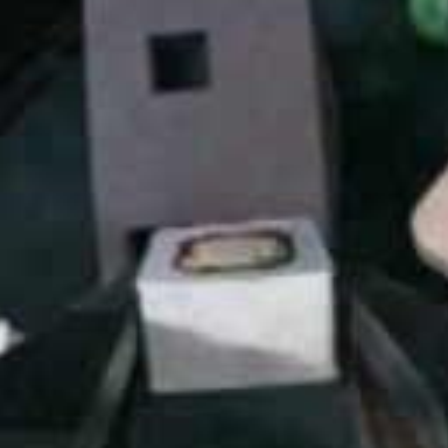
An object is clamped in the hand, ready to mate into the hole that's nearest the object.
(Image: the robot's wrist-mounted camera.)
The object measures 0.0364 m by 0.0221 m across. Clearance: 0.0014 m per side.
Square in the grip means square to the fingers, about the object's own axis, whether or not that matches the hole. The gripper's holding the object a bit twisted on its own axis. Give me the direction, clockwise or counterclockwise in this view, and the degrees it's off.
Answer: Counterclockwise, 3°
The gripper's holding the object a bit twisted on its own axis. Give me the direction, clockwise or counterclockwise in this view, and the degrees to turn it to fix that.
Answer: Clockwise, 3°
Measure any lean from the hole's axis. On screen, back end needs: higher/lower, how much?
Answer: Higher, 13°
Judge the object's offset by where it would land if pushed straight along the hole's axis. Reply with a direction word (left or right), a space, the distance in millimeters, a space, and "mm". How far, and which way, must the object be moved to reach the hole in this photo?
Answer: left 12.7 mm
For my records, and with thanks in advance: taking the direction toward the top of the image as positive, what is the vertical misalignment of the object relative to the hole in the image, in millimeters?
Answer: +3.9 mm
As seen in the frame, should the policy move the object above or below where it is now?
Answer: Below
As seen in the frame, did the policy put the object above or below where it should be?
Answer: Above
